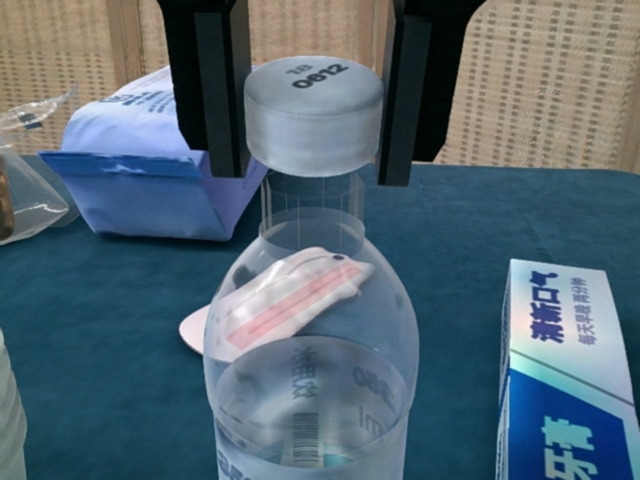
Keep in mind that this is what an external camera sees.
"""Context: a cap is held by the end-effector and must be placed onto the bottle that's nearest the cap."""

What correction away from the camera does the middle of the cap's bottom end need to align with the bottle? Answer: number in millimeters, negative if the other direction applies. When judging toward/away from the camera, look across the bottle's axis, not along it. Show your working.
Lower end at [313, 145], bottle at [311, 180]
Gap along the axis ≈ 8.6 mm
Pushed straight on, it lands at [313, 180]
Its miss has a component of 0.4 px further from the camera
Scale that way ≈ 1.48 px/mm
Offset = 0.4 / 1.48 = 0.3 mm
Answer: -0.3
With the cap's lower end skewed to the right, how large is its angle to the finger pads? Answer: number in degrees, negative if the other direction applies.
0
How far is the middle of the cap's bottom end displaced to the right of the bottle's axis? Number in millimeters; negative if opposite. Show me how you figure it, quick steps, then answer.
Lower end at [313, 145], bottle at [311, 180]
Gap along the axis ≈ 8.6 mm
Pushed straight on, it lands at [313, 180]
Its miss has a component of 1.3 px to the right
Scale that way ≈ 4.21 px/mm
Offset = 1.3 / 4.21 = 0.3 mm
Answer: 0.3
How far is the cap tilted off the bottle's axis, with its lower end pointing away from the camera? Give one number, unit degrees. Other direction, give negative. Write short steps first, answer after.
If it were straight, the cap would be seen about 73° from end-on
It's seen about 61° from end-on
Its back end leans 73 - 61 = 12° nearer to the camera, so its lower end points further from the camera
Answer: 12
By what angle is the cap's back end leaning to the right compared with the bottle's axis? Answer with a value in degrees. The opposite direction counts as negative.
1
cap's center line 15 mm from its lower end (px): [314, 83]
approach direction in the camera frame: [-0.01, 0.90, 0.44]
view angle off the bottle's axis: 69 deg
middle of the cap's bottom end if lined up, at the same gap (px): [311, 145]
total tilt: 11 deg
